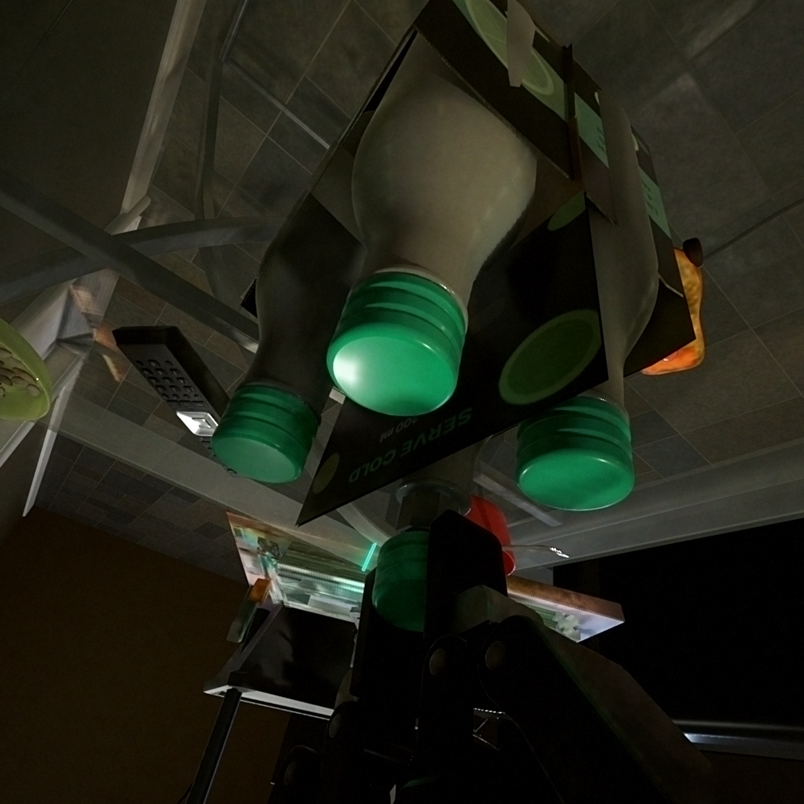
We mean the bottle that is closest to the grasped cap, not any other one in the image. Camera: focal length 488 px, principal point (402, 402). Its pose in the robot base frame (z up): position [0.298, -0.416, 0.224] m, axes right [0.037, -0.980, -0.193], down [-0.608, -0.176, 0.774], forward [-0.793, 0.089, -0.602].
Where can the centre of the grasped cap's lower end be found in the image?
(421, 559)

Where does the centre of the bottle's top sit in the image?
(425, 539)

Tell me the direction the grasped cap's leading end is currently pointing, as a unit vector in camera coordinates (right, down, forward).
[0.09, -0.58, 0.81]

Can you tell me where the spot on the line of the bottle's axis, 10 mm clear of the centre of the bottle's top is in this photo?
(420, 570)

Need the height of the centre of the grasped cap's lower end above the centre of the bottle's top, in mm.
10.0 mm

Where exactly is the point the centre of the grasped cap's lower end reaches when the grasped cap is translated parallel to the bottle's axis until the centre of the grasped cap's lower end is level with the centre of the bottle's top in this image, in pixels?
(427, 527)

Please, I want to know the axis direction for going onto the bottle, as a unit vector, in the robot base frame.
[0.00, 0.00, -1.00]

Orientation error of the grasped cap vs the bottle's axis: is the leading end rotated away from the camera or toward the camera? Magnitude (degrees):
Away, 17°

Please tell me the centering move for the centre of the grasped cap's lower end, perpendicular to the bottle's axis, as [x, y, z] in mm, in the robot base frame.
[-9.4, -0.3, 0.0]

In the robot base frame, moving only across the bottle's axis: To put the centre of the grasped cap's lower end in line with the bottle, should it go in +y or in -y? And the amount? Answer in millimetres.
-y, 0.3 mm

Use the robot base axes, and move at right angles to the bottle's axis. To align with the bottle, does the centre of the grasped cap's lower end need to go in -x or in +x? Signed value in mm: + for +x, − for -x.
-9.4

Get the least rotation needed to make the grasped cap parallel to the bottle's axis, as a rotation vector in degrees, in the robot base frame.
[-5, -17, 0]

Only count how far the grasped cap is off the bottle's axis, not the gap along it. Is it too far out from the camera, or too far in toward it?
Too far in toward the camera, 9.4 mm.

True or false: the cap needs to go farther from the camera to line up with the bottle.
True
